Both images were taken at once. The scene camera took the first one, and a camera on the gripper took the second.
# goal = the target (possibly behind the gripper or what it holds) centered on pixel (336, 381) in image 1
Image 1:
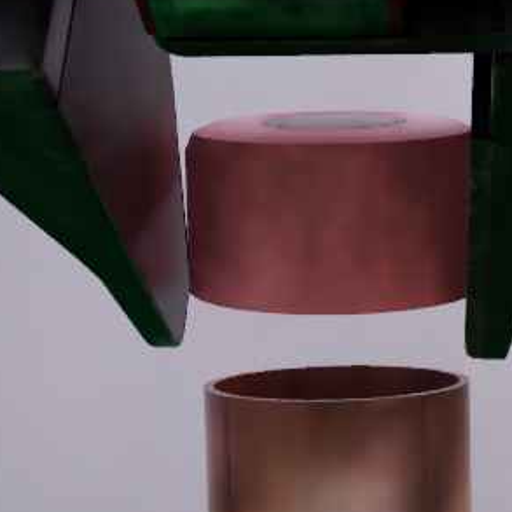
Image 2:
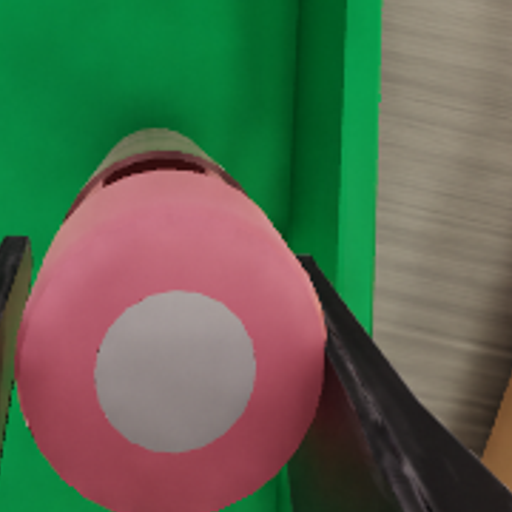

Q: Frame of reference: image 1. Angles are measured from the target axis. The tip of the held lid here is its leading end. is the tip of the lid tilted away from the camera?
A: yes
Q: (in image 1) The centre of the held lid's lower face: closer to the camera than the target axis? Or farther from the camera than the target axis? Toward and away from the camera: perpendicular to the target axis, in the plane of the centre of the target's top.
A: closer
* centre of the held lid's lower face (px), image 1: (335, 285)
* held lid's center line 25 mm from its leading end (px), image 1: (332, 121)
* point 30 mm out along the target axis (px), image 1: (331, 188)
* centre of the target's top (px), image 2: (162, 256)
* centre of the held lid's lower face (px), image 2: (167, 297)
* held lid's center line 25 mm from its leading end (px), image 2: (176, 371)
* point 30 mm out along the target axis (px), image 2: (167, 302)
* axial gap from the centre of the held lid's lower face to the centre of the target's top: 15.2 mm
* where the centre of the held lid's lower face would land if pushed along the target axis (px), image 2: (164, 274)
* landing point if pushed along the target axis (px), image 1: (337, 384)
